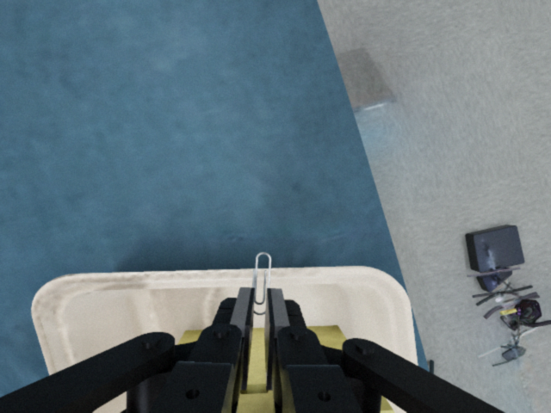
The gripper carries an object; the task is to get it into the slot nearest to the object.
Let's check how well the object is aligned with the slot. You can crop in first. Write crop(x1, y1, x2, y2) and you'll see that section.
crop(170, 183, 400, 413)
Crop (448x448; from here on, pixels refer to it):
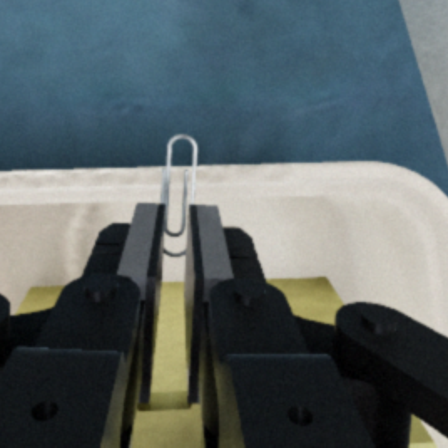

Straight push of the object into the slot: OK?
Not yet. Tilt the object's back end 4° to the left and 7° further from the camera, pivoting on its leading end. Roll it 6° anticlockwise, as seen from its back end. Shift the object 2.6 mm to the left. Then slide it straight in.

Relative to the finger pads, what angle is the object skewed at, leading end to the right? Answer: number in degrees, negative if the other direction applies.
0

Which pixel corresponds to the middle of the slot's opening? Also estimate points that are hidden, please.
[164, 401]

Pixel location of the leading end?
[174, 257]

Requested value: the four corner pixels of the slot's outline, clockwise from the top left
[136, 393], [192, 390], [193, 408], [135, 411]

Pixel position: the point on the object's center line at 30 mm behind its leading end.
[181, 134]

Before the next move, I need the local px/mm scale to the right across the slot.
4.2

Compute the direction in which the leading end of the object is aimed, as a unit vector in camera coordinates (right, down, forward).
[-0.06, 0.99, 0.13]

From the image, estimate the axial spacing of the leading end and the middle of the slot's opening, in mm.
34.5 mm

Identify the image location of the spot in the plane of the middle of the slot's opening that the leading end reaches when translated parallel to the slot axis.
[175, 401]
